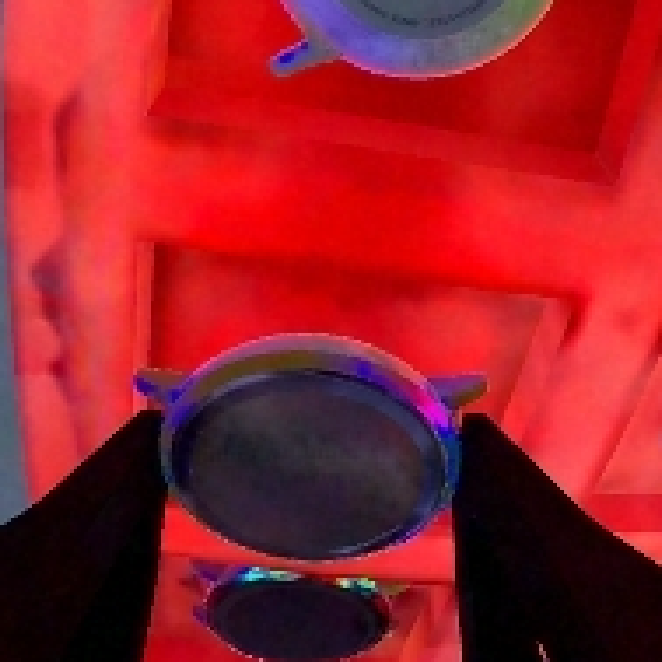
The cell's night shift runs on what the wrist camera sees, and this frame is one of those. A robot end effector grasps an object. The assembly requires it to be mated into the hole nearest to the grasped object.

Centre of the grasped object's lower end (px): (312, 426)
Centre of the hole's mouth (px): (332, 409)
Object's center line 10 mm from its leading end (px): (308, 473)
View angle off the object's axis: 43°
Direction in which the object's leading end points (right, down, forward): [0.03, -0.40, 0.91]
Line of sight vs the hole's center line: 43°
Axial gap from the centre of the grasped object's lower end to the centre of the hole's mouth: 12 mm
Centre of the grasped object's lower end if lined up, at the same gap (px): (330, 462)
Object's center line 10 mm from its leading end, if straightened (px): (308, 474)
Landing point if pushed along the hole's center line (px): (315, 373)
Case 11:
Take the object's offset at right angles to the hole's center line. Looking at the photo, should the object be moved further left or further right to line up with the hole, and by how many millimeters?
Further right, 3 mm
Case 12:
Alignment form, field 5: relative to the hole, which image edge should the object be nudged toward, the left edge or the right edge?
Right edge
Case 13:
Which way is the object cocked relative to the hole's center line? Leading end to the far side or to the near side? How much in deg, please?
Far side, 1°
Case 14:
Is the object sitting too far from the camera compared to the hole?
No
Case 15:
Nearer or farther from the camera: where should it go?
farther
